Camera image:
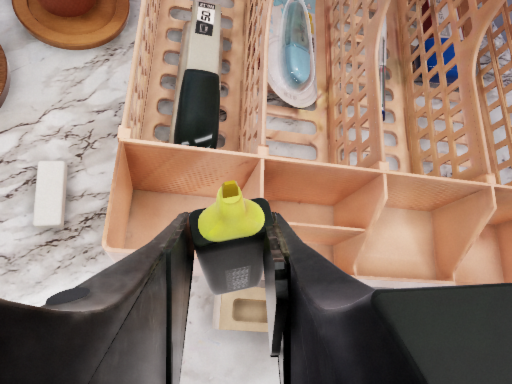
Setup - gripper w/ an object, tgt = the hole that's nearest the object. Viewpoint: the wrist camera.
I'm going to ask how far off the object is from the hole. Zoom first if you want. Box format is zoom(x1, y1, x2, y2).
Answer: zoom(120, 154, 350, 384)
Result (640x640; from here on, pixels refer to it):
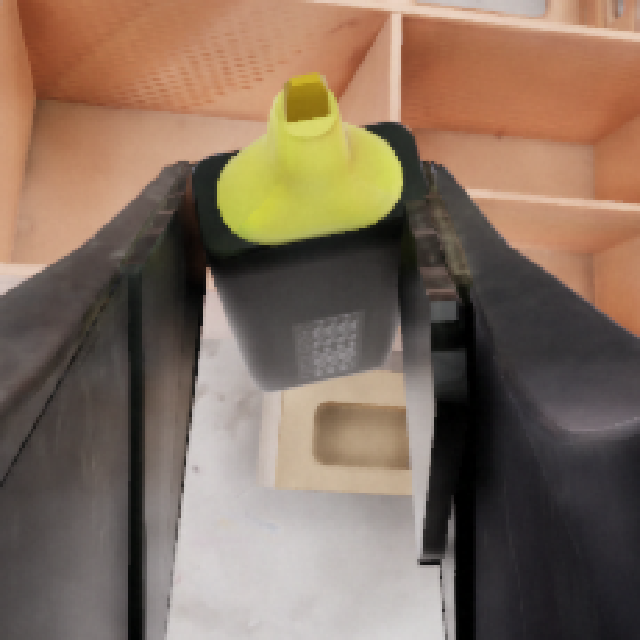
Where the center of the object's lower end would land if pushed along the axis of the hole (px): [268, 377]
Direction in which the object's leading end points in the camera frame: [-0.04, 0.47, 0.88]
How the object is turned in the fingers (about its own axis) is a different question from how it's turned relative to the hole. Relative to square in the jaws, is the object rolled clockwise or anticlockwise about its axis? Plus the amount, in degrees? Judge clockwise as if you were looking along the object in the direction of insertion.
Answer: 12° anticlockwise
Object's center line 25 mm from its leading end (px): [315, 308]
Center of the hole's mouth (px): [370, 435]
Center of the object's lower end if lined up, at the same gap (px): [450, 427]
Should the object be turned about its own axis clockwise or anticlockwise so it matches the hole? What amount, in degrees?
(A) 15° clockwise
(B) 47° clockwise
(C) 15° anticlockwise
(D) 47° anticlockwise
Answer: A
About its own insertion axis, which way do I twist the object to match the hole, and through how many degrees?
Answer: Clockwise, through 15 degrees.
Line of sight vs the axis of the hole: 13°
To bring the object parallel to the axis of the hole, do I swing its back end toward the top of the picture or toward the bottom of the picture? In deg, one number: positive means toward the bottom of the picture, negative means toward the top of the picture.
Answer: 10
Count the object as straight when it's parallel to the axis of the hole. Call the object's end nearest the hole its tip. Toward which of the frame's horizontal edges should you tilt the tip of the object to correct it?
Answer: Toward the top edge
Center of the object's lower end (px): [317, 350]
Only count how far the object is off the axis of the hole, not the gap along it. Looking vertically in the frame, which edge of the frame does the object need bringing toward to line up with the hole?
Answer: The bottom edge
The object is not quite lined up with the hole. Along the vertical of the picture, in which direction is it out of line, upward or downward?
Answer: Upward
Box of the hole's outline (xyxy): [310, 400, 427, 471]
